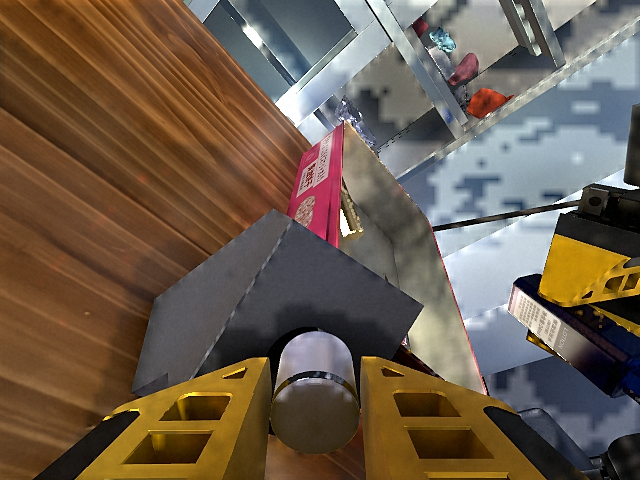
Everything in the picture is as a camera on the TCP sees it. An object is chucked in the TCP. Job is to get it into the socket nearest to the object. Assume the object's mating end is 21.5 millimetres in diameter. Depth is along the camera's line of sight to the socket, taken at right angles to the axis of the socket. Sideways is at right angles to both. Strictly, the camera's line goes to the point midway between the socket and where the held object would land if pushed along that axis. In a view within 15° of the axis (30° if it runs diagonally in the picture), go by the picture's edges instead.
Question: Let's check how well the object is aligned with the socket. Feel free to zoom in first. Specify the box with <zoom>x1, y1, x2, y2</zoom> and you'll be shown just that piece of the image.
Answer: <zoom>220, 260, 430, 470</zoom>
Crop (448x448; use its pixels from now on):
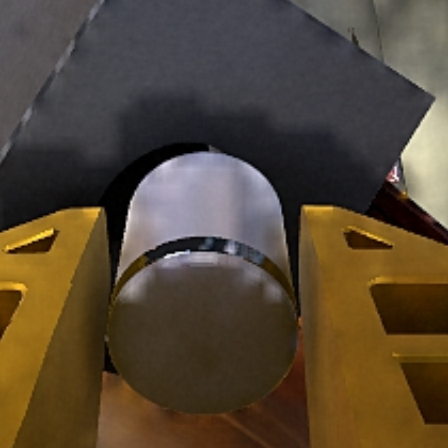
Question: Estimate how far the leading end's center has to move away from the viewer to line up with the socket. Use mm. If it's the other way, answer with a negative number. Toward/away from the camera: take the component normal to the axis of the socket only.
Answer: 4.5
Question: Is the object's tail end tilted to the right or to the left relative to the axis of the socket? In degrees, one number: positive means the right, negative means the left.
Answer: -22
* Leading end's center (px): (205, 217)
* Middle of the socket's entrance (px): (170, 217)
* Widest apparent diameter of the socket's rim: 171 px
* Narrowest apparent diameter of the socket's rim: 128 px
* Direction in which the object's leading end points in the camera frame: [0.00, -0.28, 0.96]
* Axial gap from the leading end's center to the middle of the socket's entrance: 9.5 mm
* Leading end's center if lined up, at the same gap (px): (195, 255)
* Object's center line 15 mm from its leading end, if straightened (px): (255, 286)
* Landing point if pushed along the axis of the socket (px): (179, 181)
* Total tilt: 25°
